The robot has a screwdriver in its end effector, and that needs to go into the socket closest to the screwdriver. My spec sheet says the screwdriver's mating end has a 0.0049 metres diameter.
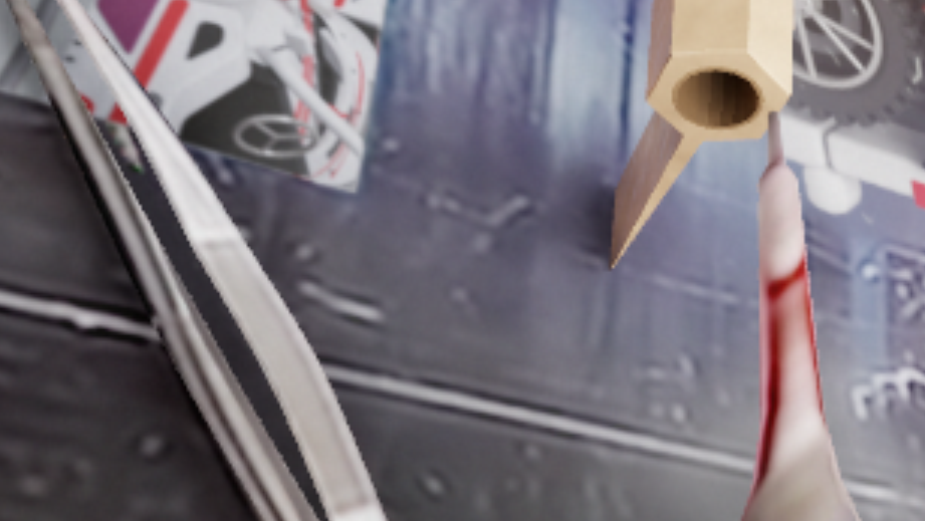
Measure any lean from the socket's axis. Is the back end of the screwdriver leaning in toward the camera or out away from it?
toward
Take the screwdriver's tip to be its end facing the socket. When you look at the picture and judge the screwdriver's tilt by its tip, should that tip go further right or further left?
The tip should go further right.
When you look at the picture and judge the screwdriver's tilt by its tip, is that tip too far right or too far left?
The tip is too far left.
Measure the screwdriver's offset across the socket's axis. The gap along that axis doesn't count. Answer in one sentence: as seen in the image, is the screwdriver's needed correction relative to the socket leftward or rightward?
Its needed correction is leftward.
